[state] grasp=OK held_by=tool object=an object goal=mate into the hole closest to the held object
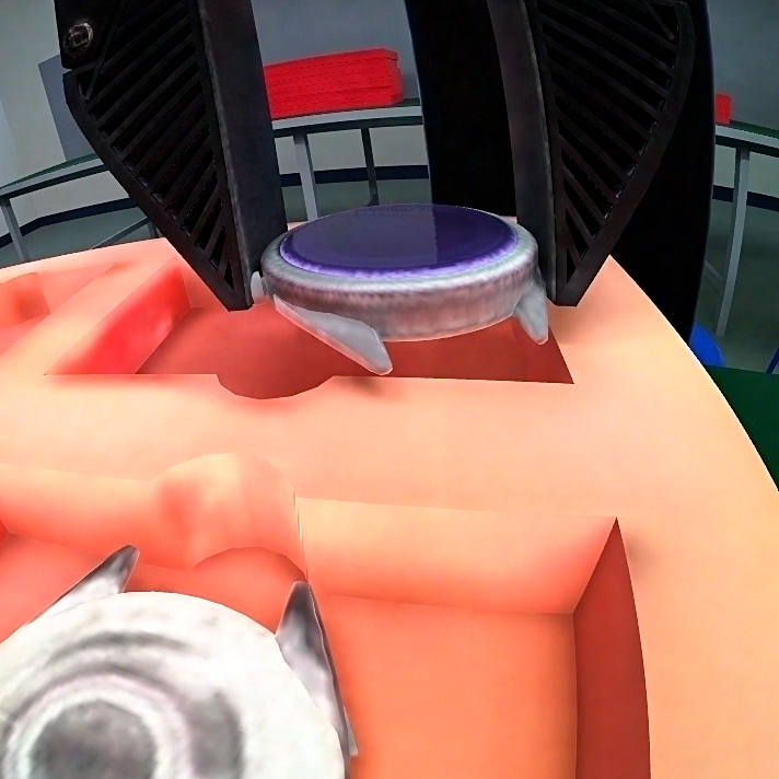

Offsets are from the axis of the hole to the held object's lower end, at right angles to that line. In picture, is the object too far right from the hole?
Yes
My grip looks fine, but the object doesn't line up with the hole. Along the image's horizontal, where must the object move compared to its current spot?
To the left of it.
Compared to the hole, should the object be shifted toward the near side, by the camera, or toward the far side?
Toward the far side, 11.7 mm.
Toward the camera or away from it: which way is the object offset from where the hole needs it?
Toward
